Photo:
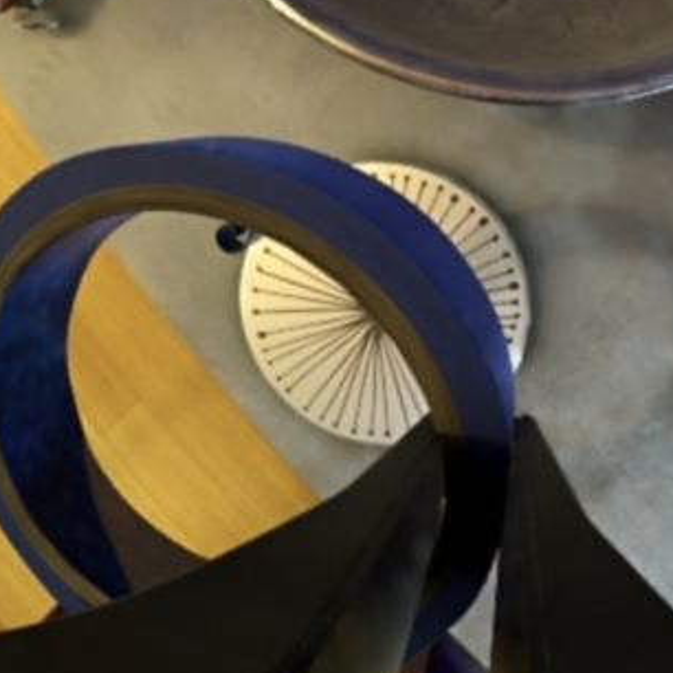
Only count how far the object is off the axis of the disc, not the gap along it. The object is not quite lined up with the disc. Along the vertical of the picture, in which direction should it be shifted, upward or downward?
Downward
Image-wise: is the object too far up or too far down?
Too far up
